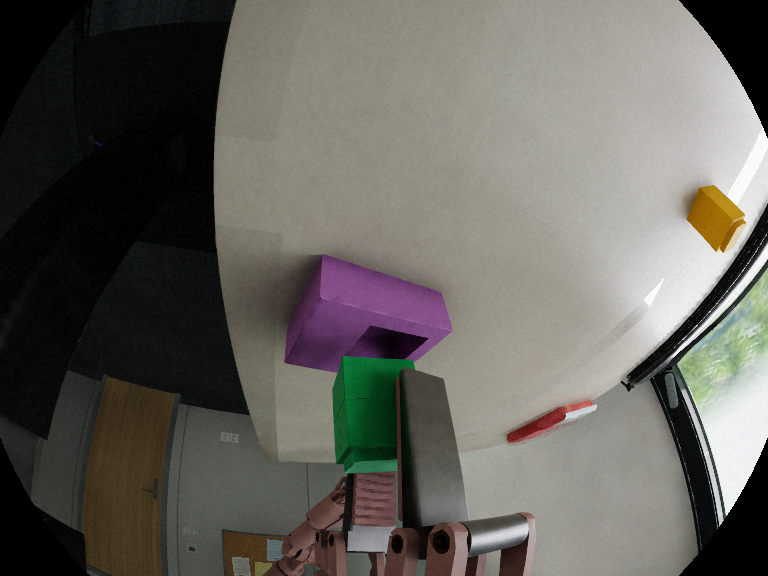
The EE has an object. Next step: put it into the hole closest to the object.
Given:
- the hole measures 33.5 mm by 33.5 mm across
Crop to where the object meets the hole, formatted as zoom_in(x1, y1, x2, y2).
zoom_in(260, 260, 540, 540)
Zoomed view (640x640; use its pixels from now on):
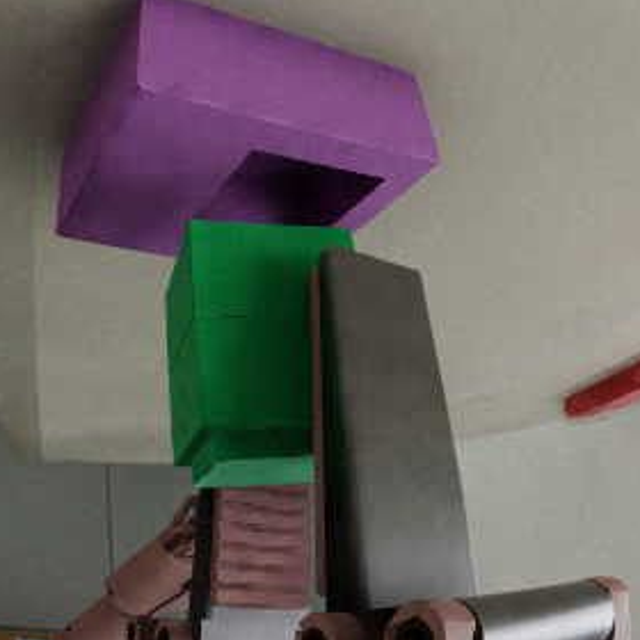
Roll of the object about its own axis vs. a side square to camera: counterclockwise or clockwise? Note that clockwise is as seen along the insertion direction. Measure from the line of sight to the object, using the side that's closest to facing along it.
clockwise
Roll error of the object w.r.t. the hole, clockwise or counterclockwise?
counterclockwise
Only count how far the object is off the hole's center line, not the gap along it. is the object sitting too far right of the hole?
no
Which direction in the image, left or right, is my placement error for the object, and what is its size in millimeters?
Left, 8.3 mm
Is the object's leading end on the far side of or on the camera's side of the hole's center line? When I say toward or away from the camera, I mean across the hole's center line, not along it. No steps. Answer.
camera's side
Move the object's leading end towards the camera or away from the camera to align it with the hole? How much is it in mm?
away, 5.2 mm
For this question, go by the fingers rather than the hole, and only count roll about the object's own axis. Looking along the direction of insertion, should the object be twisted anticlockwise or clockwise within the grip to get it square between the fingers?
clockwise
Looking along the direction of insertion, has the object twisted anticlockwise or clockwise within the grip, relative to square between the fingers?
anticlockwise
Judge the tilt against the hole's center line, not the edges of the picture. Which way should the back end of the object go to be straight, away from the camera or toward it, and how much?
Away from the camera, 4 degrees.
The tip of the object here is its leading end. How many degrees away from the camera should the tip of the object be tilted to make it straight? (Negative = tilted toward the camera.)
-4°
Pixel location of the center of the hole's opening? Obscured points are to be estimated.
(284, 204)
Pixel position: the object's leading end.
(252, 265)
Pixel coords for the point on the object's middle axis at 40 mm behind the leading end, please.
(276, 455)
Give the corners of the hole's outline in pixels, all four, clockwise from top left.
(252, 149), (386, 178), (308, 245), (186, 225)
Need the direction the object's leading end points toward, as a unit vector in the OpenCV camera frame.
[-0.13, -0.68, 0.72]
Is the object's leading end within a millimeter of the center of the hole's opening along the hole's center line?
no
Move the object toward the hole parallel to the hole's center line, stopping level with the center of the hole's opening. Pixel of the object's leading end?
(245, 196)
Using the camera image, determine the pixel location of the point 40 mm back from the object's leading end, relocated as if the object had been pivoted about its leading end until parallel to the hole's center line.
(273, 458)
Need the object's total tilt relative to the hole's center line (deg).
4 degrees
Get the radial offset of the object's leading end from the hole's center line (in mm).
9.8 mm
